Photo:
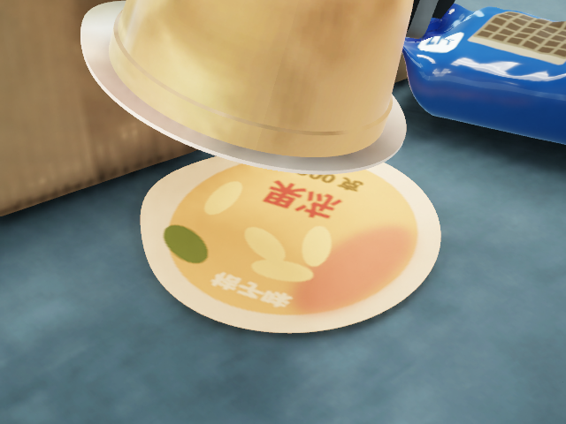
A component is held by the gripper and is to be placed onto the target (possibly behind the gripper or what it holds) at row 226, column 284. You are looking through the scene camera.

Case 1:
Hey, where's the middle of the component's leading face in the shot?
(240, 78)
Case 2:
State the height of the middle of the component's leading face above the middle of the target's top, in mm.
53.5 mm
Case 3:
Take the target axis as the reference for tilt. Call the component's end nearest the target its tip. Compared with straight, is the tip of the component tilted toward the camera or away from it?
The tip is tilted 5.8° toward the camera.
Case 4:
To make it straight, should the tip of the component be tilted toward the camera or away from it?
The tip should be tilted 5.8° away from the camera.
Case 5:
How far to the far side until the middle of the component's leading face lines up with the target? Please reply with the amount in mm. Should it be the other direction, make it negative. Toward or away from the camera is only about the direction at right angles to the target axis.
2.5
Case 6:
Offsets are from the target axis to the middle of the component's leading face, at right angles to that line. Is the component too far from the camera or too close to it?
Too close to the camera, by 2.5 mm.
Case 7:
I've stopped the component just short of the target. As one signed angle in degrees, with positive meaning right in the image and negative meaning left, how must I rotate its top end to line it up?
-18.0°
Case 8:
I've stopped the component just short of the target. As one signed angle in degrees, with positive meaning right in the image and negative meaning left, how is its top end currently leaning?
18.0°
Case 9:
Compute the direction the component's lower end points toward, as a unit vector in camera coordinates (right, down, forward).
[-0.28, 0.81, 0.51]
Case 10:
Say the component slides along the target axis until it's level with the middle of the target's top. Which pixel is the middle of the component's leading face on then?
(249, 233)
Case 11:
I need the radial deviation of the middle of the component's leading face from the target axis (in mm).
10.7 mm
